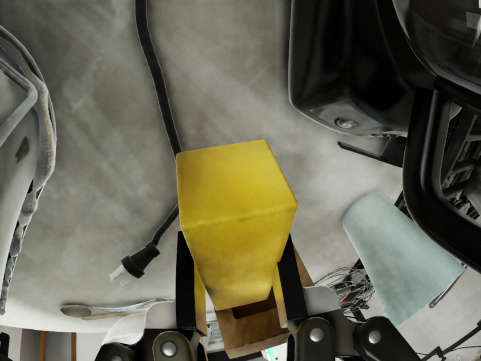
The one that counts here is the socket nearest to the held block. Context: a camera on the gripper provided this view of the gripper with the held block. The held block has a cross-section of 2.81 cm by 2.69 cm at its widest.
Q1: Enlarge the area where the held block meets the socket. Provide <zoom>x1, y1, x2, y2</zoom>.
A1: <zoom>100, 101, 360, 361</zoom>
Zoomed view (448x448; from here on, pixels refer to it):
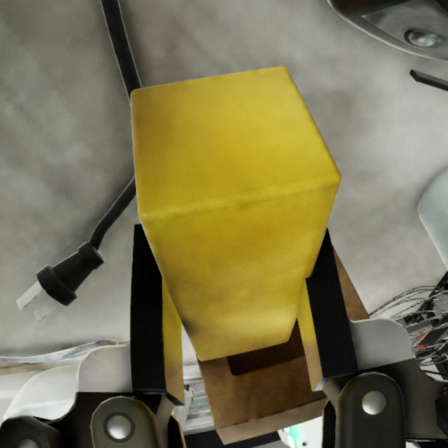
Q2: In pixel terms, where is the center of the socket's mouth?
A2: (266, 323)
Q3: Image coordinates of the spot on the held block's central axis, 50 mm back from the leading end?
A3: (230, 236)
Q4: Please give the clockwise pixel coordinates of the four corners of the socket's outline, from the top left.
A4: (209, 297), (295, 275), (326, 348), (232, 376)
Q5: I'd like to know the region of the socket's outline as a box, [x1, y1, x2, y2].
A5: [209, 275, 326, 376]
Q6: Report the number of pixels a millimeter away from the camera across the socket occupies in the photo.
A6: 2.7
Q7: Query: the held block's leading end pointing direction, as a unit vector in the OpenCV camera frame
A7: [0.00, 0.69, 0.72]
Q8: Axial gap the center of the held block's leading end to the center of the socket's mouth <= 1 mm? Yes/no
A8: no
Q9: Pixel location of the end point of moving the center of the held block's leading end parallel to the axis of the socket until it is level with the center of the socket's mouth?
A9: (235, 323)
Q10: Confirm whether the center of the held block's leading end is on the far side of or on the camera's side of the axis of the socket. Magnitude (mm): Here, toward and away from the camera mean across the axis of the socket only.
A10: far side, 0.2 mm
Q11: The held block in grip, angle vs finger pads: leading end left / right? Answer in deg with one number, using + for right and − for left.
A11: -2
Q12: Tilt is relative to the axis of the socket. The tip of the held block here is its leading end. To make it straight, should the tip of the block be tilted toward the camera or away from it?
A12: The tip should be tilted 7° toward the camera.
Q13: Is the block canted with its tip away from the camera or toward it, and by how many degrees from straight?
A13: Tip away from the camera, 7°
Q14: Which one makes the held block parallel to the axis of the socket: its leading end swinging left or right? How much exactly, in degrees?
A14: right, 1°
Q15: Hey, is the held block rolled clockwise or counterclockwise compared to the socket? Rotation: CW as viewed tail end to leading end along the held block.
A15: clockwise
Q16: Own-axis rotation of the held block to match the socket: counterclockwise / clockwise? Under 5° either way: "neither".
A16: neither
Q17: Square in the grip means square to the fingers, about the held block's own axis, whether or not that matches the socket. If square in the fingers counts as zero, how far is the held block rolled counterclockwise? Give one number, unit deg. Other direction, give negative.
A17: +8
